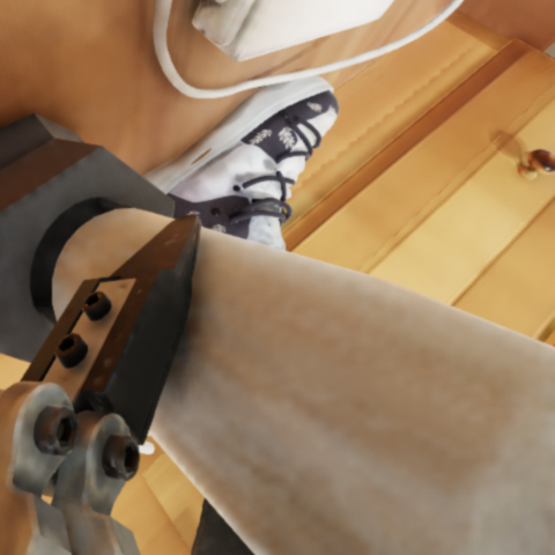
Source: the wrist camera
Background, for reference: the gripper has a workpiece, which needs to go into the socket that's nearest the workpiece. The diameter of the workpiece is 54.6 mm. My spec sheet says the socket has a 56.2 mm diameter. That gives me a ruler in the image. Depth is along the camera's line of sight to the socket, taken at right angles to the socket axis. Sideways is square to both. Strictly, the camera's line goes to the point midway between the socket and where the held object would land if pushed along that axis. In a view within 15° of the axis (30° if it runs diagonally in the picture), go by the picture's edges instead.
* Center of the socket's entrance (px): (94, 266)
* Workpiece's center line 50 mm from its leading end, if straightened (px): (223, 339)
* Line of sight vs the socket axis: 39°
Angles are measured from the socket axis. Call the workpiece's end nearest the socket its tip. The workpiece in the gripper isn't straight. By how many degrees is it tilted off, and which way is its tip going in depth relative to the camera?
10°, tip away from the camera
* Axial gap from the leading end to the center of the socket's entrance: 14.6 mm
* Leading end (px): (118, 279)
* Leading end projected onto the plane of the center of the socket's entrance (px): (96, 267)
